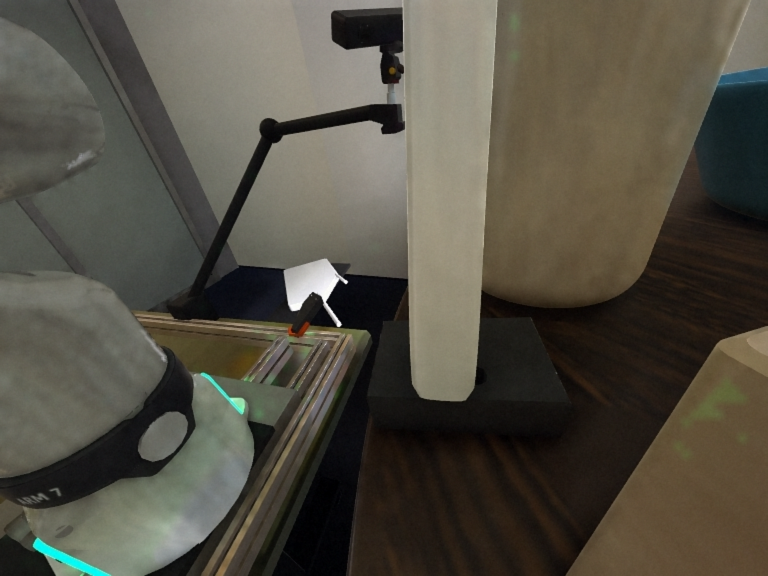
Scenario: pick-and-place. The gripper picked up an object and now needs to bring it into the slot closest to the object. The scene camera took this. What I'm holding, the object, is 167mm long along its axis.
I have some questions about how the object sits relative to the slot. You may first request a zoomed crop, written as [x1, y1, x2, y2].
[300, 236, 640, 576]
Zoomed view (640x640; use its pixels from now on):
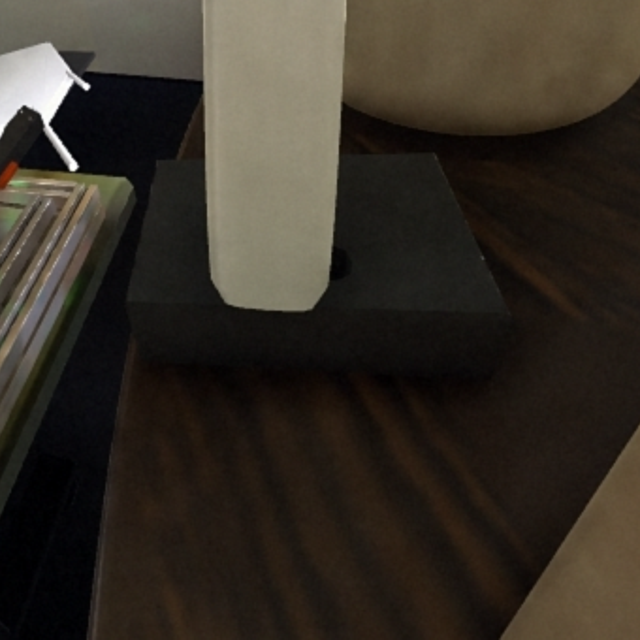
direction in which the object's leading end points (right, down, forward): [0.11, 0.81, 0.57]
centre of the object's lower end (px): (268, 301)
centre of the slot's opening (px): (281, 259)
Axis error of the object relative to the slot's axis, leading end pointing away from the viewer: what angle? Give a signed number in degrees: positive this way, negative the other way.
3.0
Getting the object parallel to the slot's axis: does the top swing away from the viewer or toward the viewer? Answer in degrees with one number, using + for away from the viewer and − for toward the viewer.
3.0
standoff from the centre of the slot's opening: 1 mm
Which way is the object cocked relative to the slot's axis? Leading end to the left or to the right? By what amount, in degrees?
2.6° left
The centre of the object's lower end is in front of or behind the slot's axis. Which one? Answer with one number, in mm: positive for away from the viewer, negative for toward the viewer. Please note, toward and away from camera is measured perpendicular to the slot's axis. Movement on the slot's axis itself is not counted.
-8
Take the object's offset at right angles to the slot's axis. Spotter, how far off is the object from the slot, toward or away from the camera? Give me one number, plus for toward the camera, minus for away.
+8 mm
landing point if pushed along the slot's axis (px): (268, 308)
